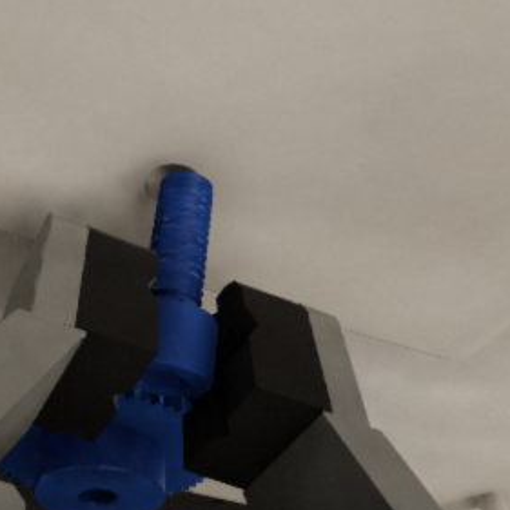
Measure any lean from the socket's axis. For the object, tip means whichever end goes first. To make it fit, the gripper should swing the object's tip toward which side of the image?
Left
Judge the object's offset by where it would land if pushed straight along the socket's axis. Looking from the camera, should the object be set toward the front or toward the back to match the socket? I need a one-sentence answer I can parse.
It should be set toward the back.
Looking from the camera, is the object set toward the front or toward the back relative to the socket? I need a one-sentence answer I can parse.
It is set toward the front.
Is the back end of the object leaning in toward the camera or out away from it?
away
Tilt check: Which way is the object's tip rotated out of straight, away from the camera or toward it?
The tip is rotated 11.4° toward the camera.
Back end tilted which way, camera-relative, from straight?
Away from the camera.
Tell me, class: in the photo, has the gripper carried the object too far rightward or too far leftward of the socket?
It has carried it too far rightward.
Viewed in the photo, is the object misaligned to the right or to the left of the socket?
Right
